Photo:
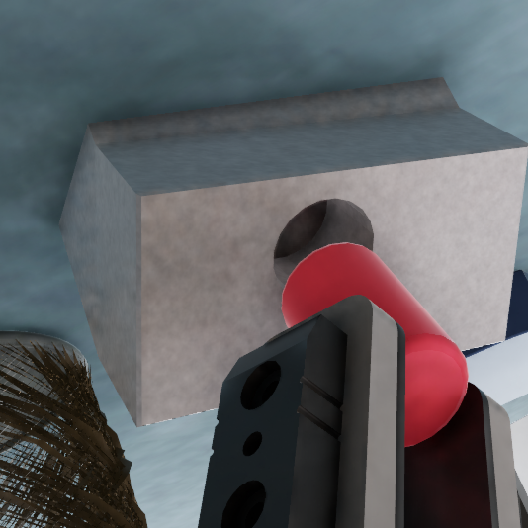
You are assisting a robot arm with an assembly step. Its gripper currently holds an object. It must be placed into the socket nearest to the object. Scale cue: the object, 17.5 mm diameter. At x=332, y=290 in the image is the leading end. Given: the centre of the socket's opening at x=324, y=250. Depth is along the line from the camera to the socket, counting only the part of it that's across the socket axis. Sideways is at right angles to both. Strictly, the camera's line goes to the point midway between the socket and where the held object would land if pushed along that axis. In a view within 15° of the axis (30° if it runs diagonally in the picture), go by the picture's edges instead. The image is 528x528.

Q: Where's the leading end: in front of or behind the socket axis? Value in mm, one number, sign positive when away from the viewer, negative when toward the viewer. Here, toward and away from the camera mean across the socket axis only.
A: -0.5
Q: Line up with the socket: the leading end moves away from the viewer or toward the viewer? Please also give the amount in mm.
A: Away, 0.5 mm
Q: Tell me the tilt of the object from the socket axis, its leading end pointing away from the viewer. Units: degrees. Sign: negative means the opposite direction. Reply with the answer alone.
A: 1
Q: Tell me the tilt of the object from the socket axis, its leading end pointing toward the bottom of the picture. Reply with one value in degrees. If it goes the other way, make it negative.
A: -5
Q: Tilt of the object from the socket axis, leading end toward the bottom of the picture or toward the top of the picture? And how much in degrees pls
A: Up, 5°
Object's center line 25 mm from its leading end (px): x=400, y=380
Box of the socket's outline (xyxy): [273, 198, 373, 302]
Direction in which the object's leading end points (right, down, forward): [-0.41, -0.36, 0.84]
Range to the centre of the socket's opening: 17.1 cm
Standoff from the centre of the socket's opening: 9.0 mm
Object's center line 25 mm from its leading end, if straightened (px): x=414, y=369
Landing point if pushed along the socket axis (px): x=307, y=266
